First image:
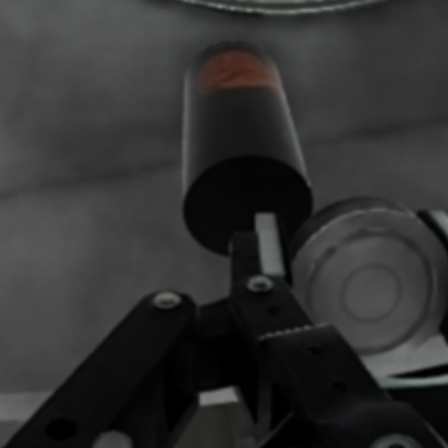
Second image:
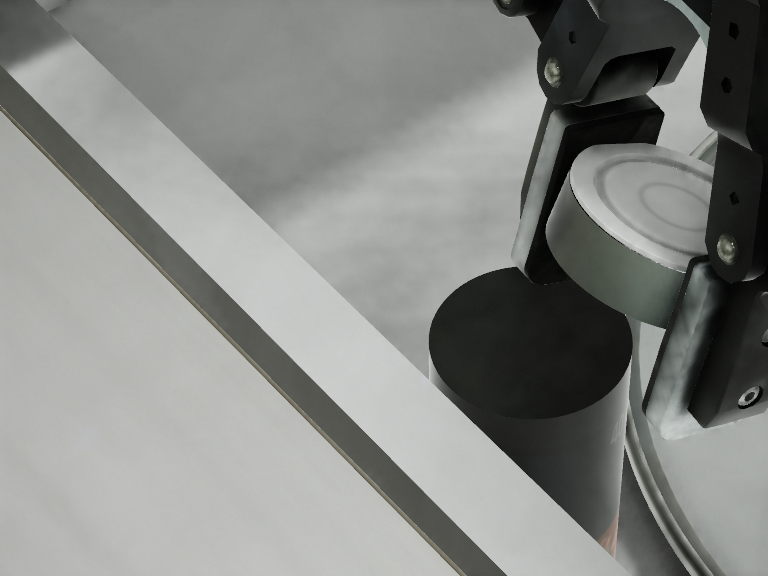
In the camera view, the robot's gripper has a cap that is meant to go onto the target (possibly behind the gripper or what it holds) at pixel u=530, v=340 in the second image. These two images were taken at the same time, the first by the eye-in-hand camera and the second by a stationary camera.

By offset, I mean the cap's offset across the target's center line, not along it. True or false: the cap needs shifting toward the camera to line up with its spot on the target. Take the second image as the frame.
False

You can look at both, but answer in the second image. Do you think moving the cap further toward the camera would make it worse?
Yes

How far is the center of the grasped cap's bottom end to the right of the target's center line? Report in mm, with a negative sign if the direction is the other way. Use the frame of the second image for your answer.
21.7

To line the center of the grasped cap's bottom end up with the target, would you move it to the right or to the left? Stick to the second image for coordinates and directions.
Left

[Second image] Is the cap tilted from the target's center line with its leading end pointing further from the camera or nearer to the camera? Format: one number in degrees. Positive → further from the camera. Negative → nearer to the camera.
-15.5

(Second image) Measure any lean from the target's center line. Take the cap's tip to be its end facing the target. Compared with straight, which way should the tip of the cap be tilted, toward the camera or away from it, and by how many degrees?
Away from the camera, 15.5°
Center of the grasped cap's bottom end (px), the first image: [359, 274]
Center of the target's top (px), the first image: [248, 210]
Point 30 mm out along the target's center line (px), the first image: [257, 279]
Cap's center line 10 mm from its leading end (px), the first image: [368, 289]
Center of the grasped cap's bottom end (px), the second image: [651, 264]
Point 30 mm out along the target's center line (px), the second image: [534, 234]
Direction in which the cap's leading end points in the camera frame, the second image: [-0.31, 0.79, 0.53]
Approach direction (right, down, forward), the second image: [0.02, 0.68, 0.74]
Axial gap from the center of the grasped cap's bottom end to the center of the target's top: 39.9 mm
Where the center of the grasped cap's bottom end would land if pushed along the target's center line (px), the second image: [638, 406]
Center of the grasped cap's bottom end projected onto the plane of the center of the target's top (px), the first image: [330, 182]
